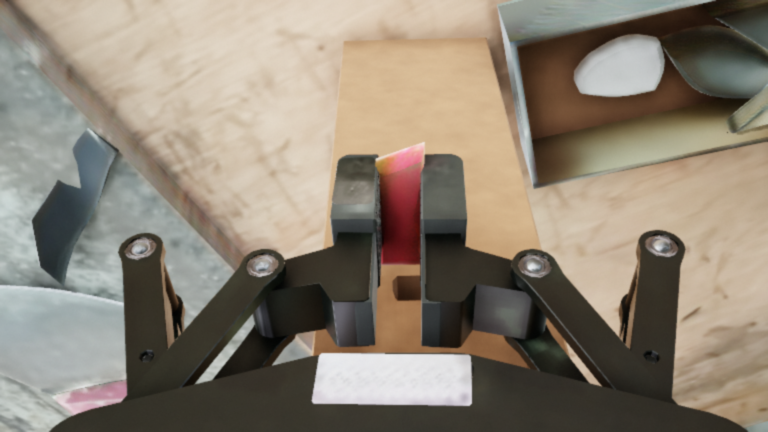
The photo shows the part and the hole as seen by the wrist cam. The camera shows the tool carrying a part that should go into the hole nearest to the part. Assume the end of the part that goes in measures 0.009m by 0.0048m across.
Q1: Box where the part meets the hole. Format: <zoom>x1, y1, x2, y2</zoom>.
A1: <zoom>240, 100, 540, 400</zoom>
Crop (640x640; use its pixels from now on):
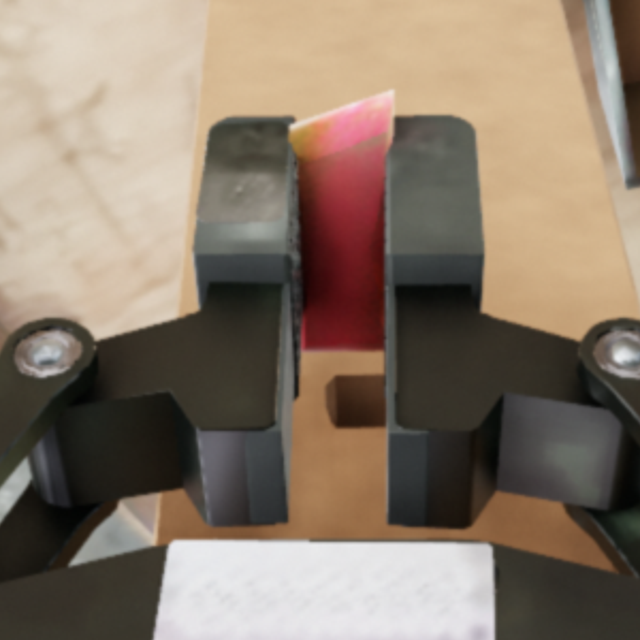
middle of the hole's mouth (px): (384, 400)
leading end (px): (344, 345)
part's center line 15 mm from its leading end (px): (341, 216)
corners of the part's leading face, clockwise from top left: (300, 330), (389, 330), (390, 360), (298, 360)
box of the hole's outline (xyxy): [325, 373, 445, 428]
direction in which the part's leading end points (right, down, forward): [0.03, 0.81, 0.59]
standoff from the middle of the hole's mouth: 11.7 mm
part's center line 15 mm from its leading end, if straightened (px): (342, 220)
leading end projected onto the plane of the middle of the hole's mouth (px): (345, 431)

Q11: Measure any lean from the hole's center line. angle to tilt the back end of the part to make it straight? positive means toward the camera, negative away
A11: +2°

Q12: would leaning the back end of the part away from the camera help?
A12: no

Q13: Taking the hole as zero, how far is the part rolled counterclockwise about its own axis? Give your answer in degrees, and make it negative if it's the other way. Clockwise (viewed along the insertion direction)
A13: -2

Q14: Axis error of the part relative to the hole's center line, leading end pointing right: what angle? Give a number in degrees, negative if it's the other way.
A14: 0

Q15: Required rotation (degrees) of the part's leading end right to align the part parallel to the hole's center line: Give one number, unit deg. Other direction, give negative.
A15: 0

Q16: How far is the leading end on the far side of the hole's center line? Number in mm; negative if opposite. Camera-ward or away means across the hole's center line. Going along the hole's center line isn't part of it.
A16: -4.5
